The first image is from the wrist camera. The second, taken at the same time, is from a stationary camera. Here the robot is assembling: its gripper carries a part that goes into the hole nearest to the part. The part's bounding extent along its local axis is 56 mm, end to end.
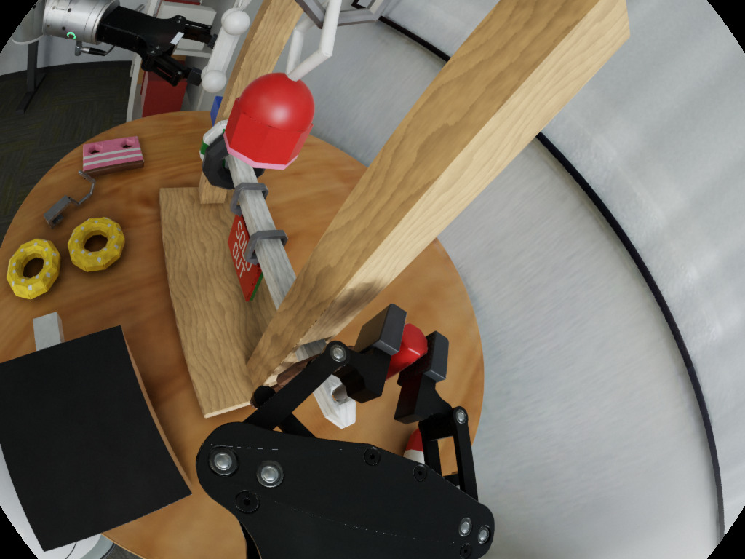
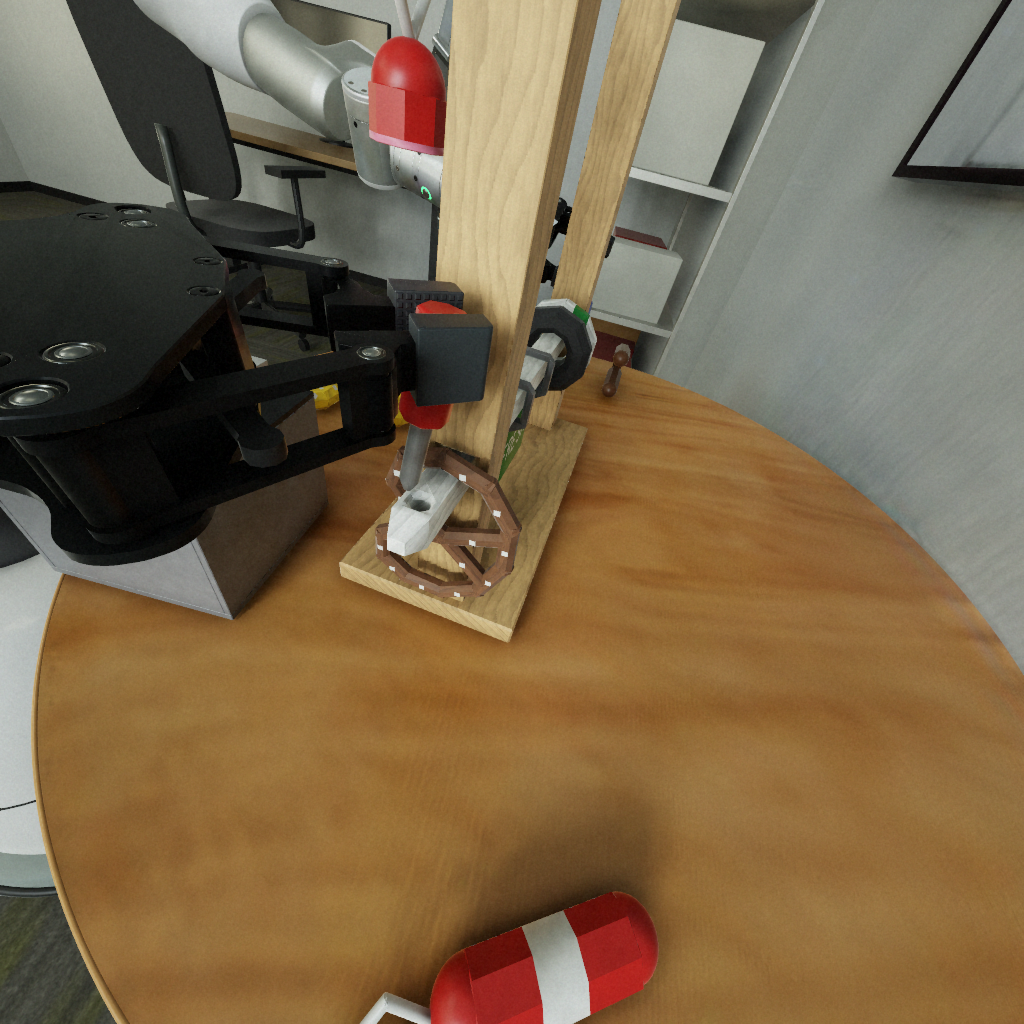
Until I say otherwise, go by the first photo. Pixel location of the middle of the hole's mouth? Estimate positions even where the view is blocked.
(339, 394)

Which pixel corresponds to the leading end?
(335, 396)

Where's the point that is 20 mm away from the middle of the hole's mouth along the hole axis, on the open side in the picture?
(359, 382)

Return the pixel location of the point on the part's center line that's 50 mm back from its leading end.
(404, 346)

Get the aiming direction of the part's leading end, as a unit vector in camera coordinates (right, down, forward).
[-0.58, 0.62, 0.53]

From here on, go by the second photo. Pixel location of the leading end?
(407, 488)

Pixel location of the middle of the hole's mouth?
(420, 501)

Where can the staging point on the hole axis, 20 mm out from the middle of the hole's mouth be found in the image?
(423, 450)

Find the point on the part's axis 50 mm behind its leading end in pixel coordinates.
(441, 336)

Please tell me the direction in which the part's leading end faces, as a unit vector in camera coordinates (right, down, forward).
[-0.32, 0.71, 0.62]

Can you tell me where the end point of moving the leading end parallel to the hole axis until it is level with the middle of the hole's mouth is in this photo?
(407, 497)

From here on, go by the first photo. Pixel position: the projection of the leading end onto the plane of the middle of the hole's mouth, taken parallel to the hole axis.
(332, 398)

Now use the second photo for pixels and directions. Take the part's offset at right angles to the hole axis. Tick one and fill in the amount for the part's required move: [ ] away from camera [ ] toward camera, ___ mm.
Toward camera, 2 mm

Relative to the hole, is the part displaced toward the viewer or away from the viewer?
Away from the viewer

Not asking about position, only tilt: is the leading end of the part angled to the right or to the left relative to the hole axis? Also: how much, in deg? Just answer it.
Left, 8°

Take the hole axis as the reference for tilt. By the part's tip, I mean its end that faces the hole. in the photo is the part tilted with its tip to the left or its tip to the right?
left

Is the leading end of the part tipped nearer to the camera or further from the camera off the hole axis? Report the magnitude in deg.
0°

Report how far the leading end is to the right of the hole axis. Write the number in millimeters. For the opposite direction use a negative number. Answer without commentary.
-4

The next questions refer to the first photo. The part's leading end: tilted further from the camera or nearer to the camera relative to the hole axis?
Nearer
